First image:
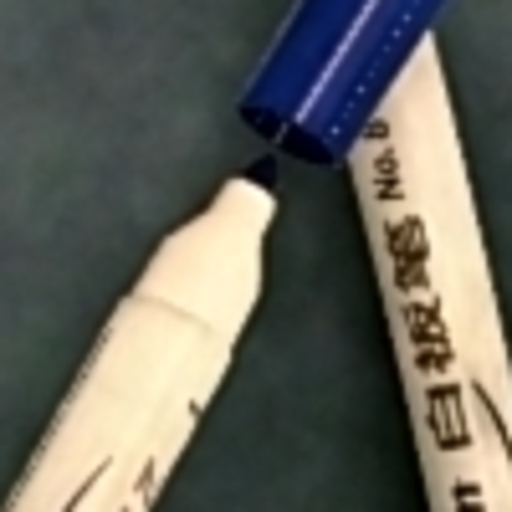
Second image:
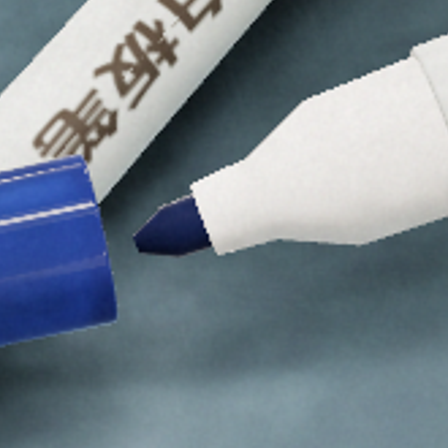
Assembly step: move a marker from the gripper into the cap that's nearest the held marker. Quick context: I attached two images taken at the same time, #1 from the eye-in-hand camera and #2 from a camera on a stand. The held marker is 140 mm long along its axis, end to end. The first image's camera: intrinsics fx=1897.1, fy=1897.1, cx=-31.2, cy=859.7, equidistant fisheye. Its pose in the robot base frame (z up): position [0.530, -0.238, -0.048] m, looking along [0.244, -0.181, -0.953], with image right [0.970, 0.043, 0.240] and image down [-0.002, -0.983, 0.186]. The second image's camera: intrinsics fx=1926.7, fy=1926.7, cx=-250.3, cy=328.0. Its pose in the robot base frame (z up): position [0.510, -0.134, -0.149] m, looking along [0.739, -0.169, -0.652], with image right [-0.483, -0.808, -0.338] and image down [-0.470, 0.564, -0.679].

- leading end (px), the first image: [271, 157]
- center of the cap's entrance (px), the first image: [287, 136]
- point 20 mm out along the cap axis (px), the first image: [205, 271]
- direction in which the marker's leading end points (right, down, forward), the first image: [0.48, -0.88, 0.06]
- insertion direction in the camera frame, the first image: [0.51, -0.85, -0.15]
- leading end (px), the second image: [136, 244]
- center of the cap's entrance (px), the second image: [99, 237]
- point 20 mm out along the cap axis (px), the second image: [337, 187]
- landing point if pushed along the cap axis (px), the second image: [101, 252]
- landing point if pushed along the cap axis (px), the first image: [283, 138]
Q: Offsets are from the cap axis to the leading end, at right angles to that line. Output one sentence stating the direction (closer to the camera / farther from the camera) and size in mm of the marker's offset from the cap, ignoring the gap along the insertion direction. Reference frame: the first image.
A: The marker is 1.8 mm farther from the camera.
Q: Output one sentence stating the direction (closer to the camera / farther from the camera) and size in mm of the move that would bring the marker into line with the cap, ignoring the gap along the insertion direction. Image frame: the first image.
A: Move it 1.8 mm closer to the camera.
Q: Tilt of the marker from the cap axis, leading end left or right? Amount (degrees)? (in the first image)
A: left, 2.0 degrees
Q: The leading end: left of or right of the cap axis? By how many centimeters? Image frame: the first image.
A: left, 0.03 cm
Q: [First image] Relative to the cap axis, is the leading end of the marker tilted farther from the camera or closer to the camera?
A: farther
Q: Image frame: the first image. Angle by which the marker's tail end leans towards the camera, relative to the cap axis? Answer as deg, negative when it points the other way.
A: 12.2
